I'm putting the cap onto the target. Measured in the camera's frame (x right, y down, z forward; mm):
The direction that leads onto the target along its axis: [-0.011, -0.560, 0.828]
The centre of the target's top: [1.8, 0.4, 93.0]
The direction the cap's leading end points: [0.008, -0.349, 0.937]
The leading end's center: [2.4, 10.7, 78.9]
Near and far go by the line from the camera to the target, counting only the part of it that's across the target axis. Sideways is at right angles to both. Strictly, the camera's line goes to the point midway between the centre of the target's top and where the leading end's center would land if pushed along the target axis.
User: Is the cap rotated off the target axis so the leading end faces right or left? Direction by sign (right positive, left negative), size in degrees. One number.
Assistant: 0
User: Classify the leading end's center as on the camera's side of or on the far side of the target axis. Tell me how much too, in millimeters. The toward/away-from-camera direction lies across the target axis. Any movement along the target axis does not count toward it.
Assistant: Far side, 0.6 mm
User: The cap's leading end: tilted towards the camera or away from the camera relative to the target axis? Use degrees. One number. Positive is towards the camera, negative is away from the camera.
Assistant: -14
